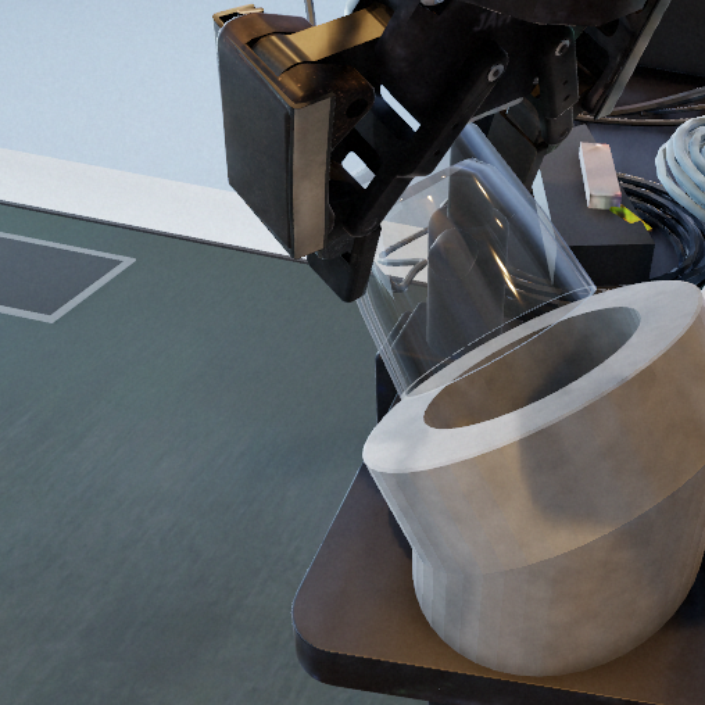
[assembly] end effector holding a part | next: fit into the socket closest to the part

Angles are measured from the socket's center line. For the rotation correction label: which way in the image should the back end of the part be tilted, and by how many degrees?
Right, 3°

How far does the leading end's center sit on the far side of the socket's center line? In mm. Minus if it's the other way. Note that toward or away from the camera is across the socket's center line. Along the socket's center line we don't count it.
11.8

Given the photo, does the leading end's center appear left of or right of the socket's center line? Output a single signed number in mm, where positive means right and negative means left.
-6.5

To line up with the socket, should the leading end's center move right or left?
Right

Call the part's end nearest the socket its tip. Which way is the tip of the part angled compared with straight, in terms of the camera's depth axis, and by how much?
Toward the camera, 6°

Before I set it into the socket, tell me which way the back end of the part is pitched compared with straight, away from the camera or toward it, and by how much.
Away from the camera by 6°

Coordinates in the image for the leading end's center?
(499, 340)

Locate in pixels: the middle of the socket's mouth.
(532, 363)

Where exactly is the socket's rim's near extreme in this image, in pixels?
(549, 395)

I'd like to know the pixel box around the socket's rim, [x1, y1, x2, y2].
[423, 307, 641, 428]

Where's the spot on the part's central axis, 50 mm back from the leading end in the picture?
(427, 214)

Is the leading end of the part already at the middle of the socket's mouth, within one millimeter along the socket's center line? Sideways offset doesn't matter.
No

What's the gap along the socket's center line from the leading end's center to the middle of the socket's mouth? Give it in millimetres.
9.5 mm

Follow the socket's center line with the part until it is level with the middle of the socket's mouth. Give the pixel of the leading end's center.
(511, 363)
